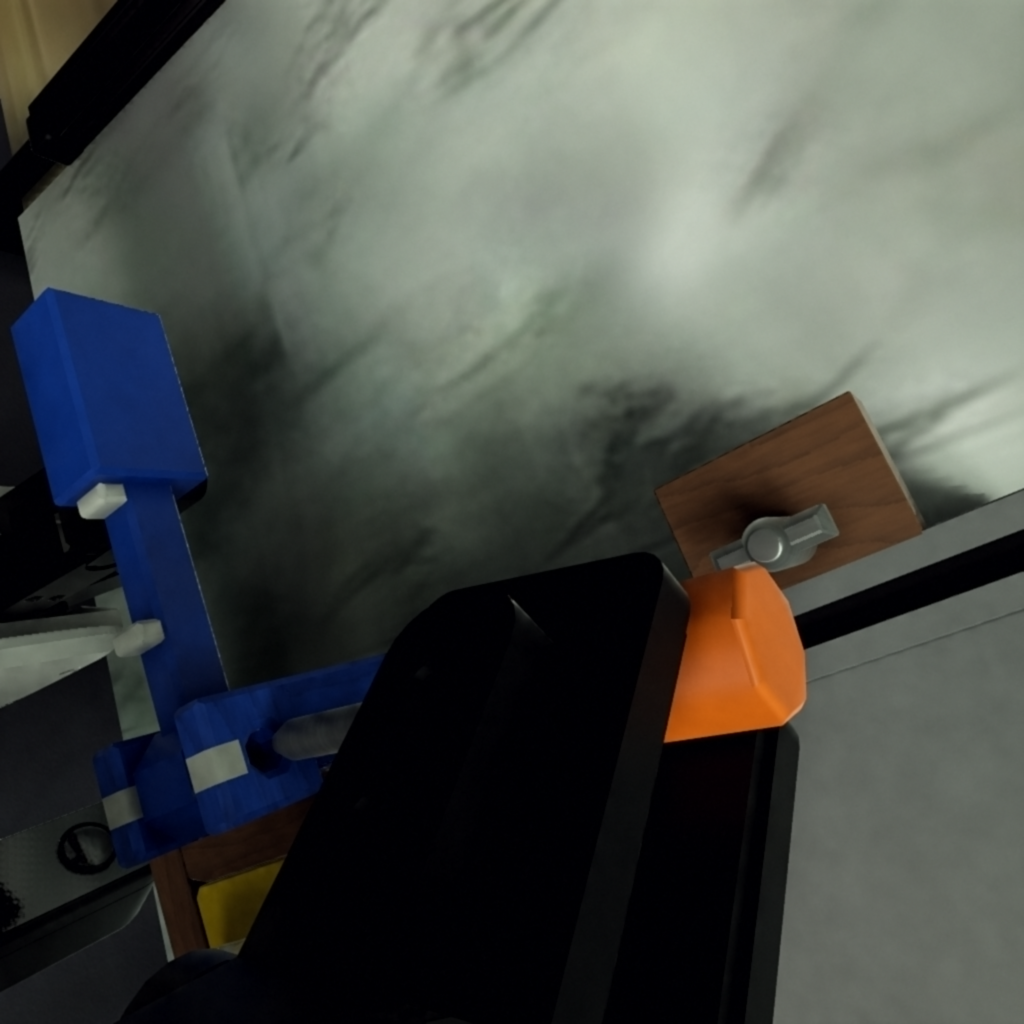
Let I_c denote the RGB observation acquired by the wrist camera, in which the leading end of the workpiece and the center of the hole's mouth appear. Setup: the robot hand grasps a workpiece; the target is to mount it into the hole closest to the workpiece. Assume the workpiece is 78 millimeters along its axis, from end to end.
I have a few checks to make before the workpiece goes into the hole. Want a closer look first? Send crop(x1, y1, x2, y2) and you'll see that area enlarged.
crop(230, 660, 380, 810)
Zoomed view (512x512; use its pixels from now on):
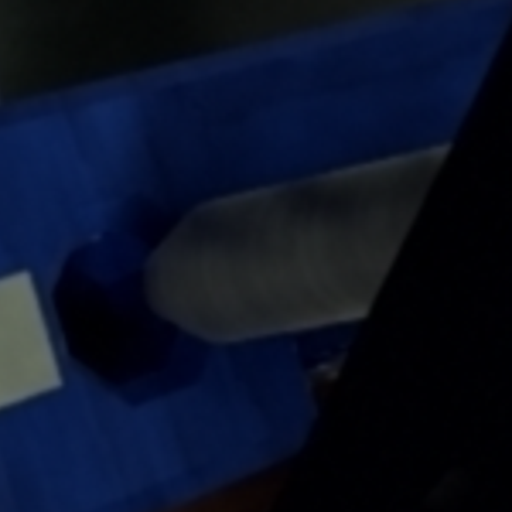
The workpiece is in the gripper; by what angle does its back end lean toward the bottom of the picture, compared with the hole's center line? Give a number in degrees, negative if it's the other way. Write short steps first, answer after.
Leading end at [165, 282]
10 mm back along its center line: [310, 251]
If it were straight, that would be at [316, 216]
The difference has a component of 30.2 px toward the bottom of the picture
At about 23.92 px/mm, that's 30.2 / 23.92 = 1.3 mm
Its back end leans asin(1.3 / 10) = 7° that way, so its leading end points toward the top of the picture
Answer: 7
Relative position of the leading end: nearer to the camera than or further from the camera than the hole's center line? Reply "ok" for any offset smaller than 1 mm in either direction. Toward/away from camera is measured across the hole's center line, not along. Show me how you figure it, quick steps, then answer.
Leading end at [165, 282], hole at [134, 297]
Gap along the axis ≈ 1.9 mm
Pushed straight in, it lands at [138, 294]
Its miss has a component of 4.7 px further from the camera
Scale that way ≈ 18.53 px/mm
Offset = 4.7 / 18.53 = 0.3 mm
Answer: ok
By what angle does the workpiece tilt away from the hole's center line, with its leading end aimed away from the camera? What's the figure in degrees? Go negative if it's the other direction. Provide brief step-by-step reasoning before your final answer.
Leading end at [165, 282]
10 mm back along its center line: [310, 251]
If it were straight, that would be at [316, 216]
The difference has a component of 16.0 px nearer to the camera
At about 18.05 px/mm, that's 16.0 / 18.05 = 0.9 mm
Its back end leans asin(0.9 / 10) = 5° that way, so its leading end points further from the camera
Answer: 5
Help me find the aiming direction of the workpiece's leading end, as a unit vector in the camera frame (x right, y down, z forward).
[-0.78, 0.29, 0.56]
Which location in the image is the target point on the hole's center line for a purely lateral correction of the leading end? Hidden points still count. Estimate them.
[161, 285]
